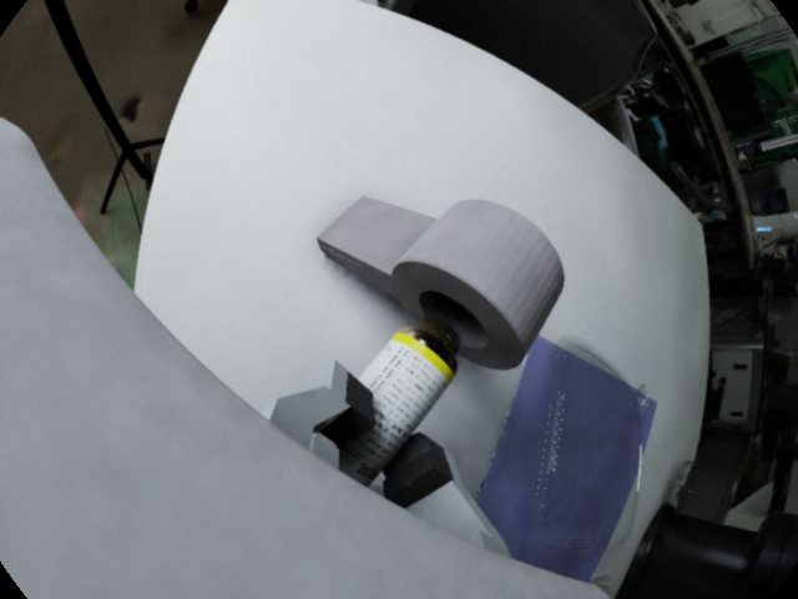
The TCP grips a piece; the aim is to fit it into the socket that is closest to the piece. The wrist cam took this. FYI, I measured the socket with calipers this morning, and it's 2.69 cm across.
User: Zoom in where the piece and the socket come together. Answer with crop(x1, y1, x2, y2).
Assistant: crop(250, 230, 530, 510)
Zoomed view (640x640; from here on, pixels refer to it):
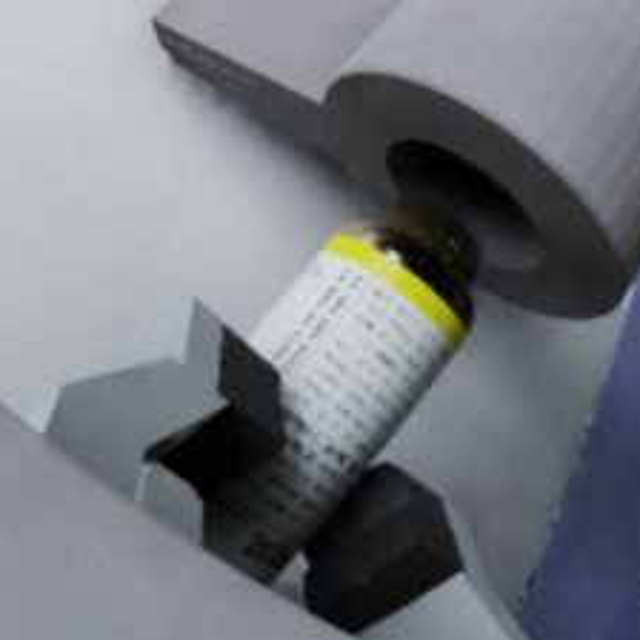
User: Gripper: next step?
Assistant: Shift the piece 5.1 mm toward the viewer. Then guide it straight in.
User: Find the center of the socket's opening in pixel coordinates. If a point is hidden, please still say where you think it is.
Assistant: (462, 208)
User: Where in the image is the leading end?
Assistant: (441, 233)
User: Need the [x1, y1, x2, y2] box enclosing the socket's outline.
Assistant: [385, 139, 544, 270]
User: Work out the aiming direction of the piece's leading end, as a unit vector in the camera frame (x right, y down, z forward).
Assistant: [0.62, -0.72, 0.33]
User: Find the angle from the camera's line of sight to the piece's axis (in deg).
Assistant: 70°
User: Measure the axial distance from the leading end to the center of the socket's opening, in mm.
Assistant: 3.0 mm
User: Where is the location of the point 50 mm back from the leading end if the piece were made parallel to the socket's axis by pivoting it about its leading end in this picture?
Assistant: (215, 507)
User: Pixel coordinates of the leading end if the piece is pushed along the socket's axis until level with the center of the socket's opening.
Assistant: (453, 218)
